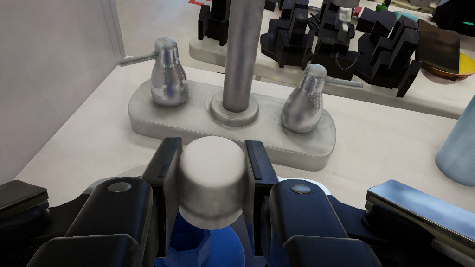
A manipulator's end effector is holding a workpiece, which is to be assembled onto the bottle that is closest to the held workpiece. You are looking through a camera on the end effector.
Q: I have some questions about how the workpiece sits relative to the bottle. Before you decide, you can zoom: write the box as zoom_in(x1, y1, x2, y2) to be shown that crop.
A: zoom_in(110, 87, 290, 267)
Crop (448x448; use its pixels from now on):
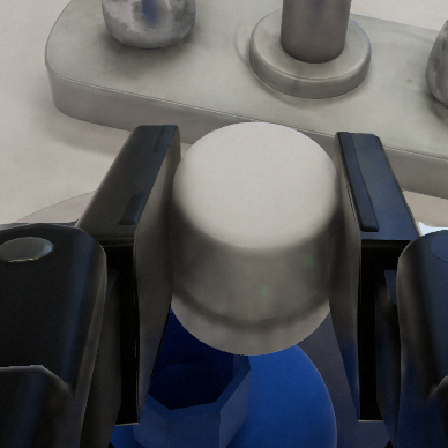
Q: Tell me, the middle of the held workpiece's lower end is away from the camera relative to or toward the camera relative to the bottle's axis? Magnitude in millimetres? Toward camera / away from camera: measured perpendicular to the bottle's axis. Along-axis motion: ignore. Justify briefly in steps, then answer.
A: Leading end at [252, 276], bottle at [186, 356]
Gap along the axis ≈ 14.2 mm
Pushed straight on, it lands at [249, 323]
Its miss has a component of 30.2 px away from the camera
Scale that way ≈ 5.8 px/mm
Offset = 30.2 / 5.8 = 5.2 mm
=> away, 5.2 mm
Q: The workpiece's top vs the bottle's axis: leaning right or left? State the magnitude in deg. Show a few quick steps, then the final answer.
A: Leading end at [252, 276]
20 mm back along its center line: [257, 193]
If it were straight, that would be at [257, 192]
The difference has a component of 0.4 px left
At about 7.71 px/mm, that's 0.4 / 7.71 = 0.1 mm
Its top leans asin(0.1 / 20) = 0° that way
=> 0°
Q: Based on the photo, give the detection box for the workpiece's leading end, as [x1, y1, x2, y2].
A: [165, 207, 336, 356]
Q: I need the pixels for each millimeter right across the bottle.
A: 6.5
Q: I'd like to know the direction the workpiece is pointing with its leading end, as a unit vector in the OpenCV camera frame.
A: [-0.10, 0.69, 0.72]
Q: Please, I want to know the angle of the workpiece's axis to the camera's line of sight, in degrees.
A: 32°
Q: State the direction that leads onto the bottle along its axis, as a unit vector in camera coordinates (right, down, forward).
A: [-0.10, 0.70, 0.71]
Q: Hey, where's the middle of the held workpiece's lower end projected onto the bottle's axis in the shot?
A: [183, 309]
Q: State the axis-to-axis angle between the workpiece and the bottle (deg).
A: 1°
